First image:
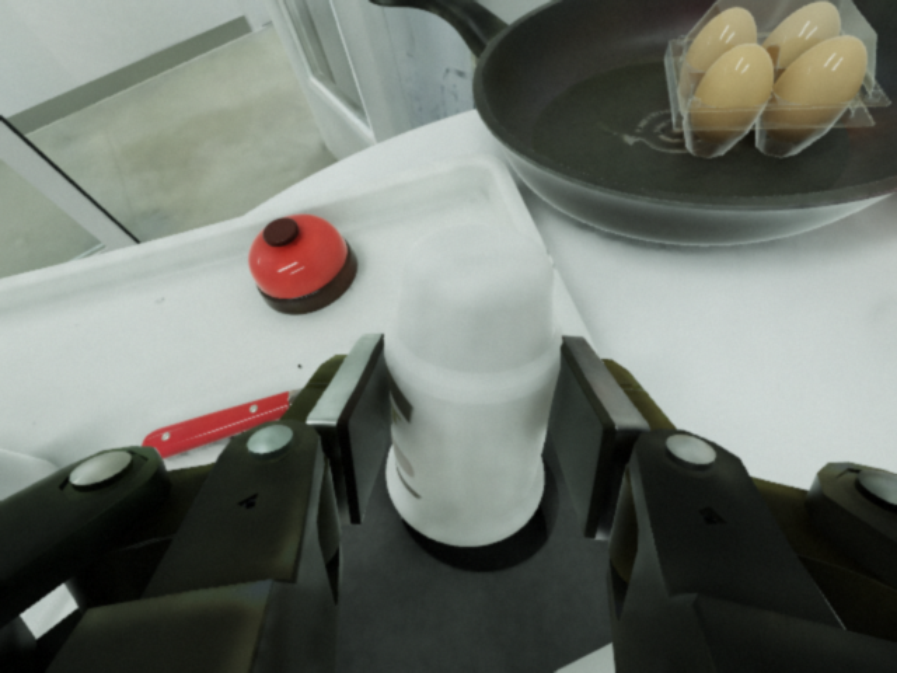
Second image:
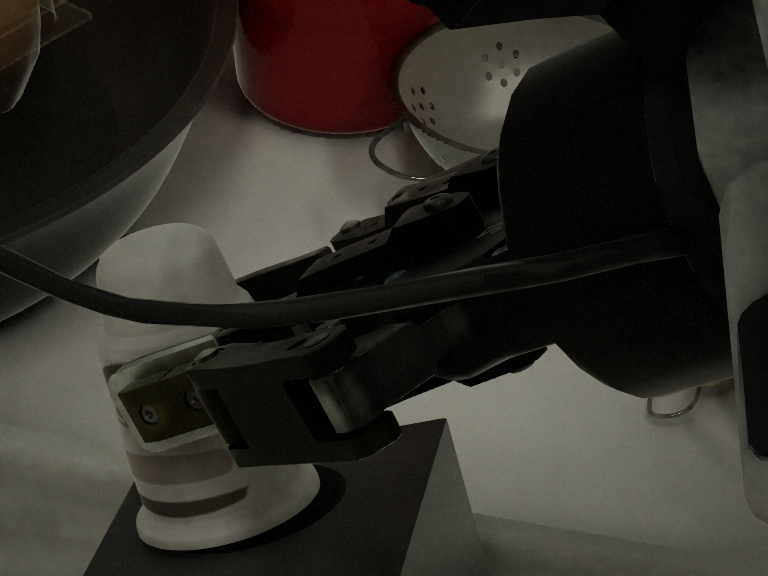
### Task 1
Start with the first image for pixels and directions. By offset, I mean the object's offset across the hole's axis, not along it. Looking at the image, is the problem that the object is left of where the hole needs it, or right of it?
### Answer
It's left of it.
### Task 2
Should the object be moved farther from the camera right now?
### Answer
No
